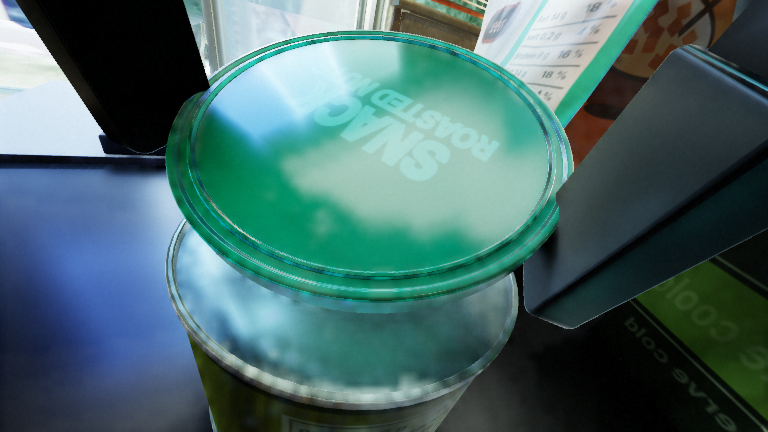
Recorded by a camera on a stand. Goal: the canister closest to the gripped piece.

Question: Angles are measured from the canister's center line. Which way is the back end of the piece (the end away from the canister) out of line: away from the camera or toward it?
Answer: Toward it
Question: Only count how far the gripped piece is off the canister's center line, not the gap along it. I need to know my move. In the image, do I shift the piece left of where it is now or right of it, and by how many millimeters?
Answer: Right of it, 0.8 mm
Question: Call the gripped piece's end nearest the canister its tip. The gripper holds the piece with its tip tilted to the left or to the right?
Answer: The tip is tilted to the right.
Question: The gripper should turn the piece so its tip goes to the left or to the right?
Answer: So the tip goes to the left.
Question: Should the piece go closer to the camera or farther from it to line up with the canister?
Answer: Closer
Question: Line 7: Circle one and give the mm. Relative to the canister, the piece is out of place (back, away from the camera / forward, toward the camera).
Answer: Back, away from the camera, 6.4 mm
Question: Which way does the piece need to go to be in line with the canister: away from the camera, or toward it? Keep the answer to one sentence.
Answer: It needs to go toward the camera.
